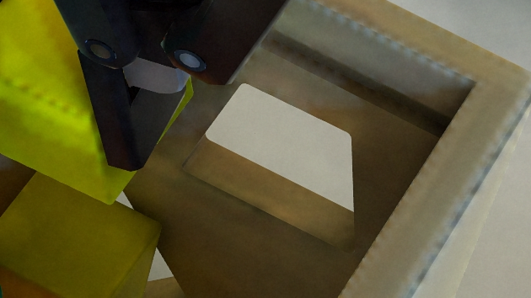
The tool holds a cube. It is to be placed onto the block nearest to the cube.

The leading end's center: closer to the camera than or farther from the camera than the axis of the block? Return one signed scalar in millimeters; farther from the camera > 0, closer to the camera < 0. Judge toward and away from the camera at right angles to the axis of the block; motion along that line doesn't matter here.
-5.0

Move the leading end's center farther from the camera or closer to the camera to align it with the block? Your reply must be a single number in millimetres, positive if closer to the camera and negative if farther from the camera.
-5.0

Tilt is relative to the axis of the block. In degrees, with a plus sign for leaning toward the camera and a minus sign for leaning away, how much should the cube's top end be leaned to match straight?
-10°

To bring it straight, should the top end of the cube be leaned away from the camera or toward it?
Lean it 10 degrees away from the camera.

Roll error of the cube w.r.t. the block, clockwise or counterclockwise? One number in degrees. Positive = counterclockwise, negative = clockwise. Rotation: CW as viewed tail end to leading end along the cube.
-5

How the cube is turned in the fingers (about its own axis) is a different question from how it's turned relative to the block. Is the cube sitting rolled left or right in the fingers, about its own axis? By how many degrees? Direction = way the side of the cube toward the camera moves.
left, 7 degrees

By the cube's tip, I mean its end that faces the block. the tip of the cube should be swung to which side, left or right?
left

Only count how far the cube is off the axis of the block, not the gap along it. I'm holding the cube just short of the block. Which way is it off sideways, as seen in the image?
Left.

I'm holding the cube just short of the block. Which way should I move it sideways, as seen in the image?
Right.
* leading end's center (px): (89, 120)
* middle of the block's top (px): (70, 236)
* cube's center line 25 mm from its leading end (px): (70, 43)
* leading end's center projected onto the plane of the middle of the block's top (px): (58, 252)
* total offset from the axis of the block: 5.3 mm
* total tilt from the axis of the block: 18 degrees
